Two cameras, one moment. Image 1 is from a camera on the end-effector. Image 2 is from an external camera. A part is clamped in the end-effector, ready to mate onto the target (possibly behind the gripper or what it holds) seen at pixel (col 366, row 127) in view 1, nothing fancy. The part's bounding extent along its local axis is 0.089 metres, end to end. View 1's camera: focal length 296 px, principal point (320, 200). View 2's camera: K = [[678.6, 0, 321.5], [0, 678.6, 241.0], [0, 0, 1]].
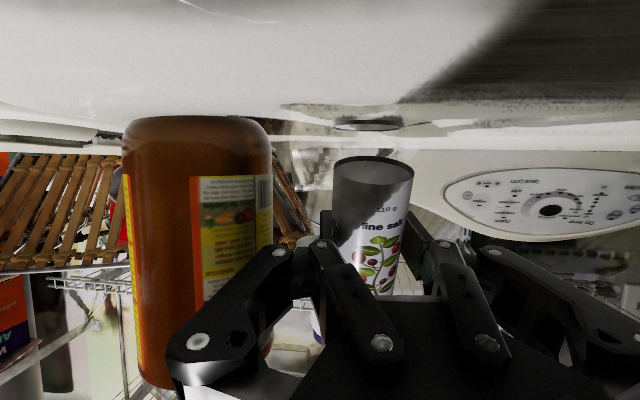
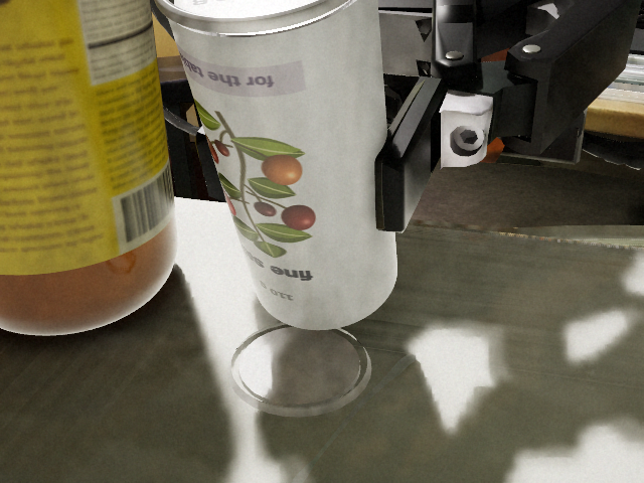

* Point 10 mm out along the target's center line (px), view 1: (365, 146)
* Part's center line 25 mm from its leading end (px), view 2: (312, 207)

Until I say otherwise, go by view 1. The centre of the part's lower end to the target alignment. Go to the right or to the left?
Left

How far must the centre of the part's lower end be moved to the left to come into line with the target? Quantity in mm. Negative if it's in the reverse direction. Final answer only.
4.7
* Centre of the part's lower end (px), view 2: (325, 270)
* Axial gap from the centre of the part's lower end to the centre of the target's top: 21.7 mm
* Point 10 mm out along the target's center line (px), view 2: (298, 332)

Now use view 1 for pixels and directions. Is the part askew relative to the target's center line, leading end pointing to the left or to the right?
Right

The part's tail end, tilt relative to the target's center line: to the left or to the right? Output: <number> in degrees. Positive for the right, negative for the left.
-3
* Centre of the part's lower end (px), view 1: (373, 168)

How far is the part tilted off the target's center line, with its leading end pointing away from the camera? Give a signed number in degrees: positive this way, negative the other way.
-19
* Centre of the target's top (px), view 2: (299, 361)
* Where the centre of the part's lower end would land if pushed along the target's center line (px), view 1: (375, 124)

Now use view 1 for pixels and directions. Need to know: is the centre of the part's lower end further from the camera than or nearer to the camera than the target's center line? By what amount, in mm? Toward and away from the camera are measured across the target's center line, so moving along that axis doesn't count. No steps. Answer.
Nearer, 14.0 mm

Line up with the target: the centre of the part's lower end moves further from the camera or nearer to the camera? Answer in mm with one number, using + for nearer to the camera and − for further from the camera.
-14.0
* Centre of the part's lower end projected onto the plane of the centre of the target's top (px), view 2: (325, 333)
